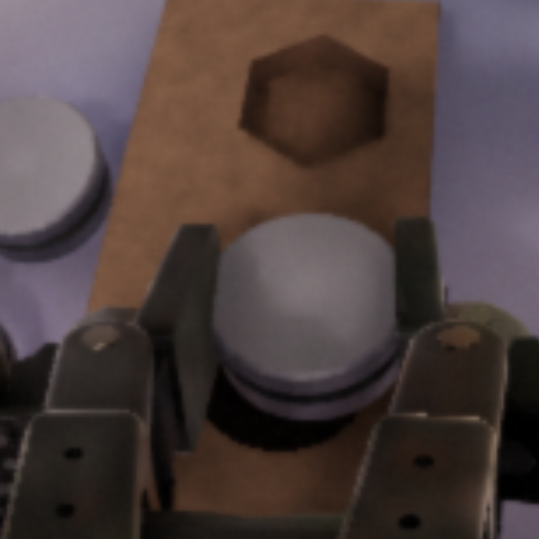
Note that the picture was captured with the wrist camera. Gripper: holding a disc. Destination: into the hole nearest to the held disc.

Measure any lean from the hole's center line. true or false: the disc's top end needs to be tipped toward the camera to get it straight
true
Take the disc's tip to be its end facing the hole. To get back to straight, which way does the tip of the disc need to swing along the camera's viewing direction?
Away from the camera
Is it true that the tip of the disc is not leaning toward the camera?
No
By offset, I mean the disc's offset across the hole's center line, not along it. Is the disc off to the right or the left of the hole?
It's off to the right.
